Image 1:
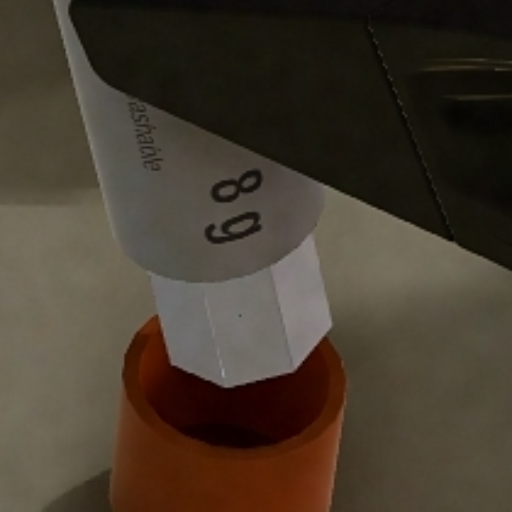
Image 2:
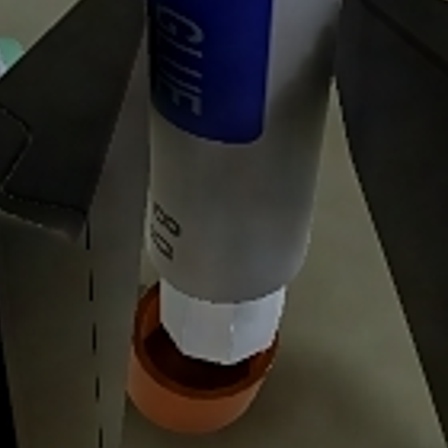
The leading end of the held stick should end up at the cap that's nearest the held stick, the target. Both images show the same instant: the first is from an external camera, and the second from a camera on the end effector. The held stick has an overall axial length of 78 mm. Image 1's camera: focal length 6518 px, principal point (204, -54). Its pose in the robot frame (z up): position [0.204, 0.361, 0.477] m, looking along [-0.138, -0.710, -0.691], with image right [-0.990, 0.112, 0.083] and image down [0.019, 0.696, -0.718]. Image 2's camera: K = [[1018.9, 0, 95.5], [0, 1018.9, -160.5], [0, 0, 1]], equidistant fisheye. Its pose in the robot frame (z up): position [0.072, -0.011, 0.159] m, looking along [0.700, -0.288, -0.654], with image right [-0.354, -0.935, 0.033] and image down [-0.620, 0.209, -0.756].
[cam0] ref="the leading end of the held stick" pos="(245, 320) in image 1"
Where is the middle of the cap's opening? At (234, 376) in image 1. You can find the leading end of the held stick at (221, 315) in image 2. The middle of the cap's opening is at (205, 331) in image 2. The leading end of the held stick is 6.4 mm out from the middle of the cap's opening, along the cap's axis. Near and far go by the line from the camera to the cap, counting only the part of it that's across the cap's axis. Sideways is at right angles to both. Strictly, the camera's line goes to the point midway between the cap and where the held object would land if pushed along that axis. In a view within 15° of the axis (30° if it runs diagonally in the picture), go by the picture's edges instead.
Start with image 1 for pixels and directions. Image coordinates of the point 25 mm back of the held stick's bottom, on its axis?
(203, 139)
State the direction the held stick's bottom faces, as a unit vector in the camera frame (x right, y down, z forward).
[0.16, 0.70, 0.69]
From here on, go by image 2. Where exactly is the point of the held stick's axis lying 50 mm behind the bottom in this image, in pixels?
(240, 40)
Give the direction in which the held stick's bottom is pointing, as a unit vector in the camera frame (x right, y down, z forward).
[0.04, 0.89, 0.46]
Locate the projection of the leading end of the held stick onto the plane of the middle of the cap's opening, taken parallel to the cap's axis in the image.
(215, 332)
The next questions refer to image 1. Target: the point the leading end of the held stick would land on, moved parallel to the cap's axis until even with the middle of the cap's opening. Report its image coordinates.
(239, 365)
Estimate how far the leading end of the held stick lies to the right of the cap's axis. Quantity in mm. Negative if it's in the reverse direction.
0.3
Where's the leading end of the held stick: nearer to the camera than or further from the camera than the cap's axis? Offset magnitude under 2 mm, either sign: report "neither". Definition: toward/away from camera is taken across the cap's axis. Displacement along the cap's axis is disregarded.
neither
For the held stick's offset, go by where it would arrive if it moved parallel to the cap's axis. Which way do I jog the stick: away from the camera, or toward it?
toward
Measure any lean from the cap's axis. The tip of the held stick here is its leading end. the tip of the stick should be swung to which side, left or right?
left
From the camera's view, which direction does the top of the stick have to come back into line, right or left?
Right
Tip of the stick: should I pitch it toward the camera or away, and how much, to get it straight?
Toward, 2°
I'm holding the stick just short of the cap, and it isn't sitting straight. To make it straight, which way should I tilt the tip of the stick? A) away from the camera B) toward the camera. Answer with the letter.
B
